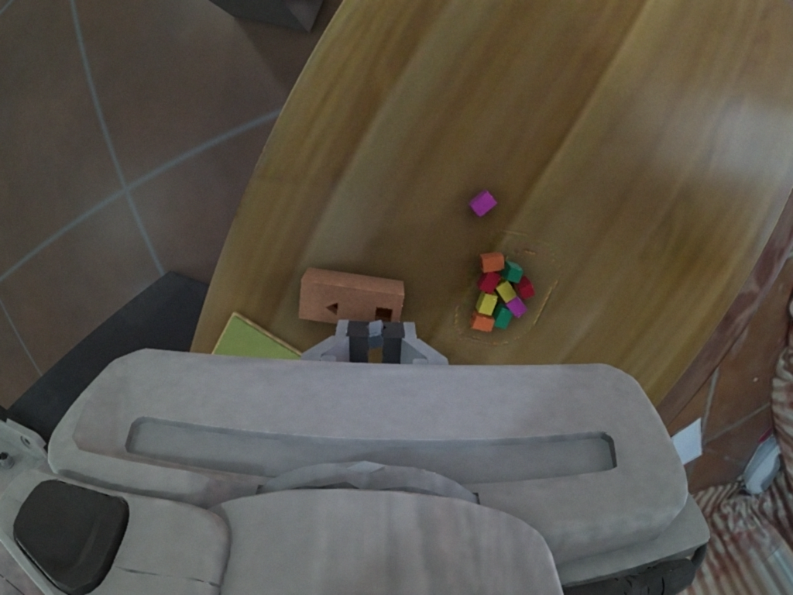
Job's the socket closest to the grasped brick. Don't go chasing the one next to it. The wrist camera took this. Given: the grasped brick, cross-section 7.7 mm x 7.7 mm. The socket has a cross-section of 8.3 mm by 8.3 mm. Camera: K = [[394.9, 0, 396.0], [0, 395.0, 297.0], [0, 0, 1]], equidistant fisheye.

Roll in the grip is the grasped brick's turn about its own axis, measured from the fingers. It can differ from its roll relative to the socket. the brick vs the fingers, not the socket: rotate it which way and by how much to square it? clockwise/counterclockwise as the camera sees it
clockwise, 19°
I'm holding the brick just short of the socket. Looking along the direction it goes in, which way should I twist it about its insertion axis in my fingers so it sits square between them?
Clockwise
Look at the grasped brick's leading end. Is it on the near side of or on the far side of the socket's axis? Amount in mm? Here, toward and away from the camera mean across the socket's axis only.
far side, 3.1 mm
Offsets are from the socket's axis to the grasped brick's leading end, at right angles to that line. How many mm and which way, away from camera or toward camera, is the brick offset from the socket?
3.1 mm away from the camera.
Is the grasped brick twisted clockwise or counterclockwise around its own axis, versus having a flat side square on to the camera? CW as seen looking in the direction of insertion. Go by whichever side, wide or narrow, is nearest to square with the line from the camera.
counterclockwise
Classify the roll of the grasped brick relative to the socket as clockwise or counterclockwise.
counterclockwise
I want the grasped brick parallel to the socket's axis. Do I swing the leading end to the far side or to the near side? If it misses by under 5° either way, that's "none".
far side
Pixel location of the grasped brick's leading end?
(376, 327)
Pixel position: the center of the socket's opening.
(383, 315)
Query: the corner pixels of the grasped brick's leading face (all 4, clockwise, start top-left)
(366, 323), (381, 319), (386, 331), (371, 335)
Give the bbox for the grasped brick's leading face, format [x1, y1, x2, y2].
[366, 319, 386, 335]
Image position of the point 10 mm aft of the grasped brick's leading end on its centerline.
(375, 340)
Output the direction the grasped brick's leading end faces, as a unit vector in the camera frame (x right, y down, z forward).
[-0.01, -0.53, 0.85]
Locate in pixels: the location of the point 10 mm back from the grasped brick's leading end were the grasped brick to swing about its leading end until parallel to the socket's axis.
(375, 337)
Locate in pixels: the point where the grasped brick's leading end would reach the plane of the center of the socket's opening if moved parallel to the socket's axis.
(376, 320)
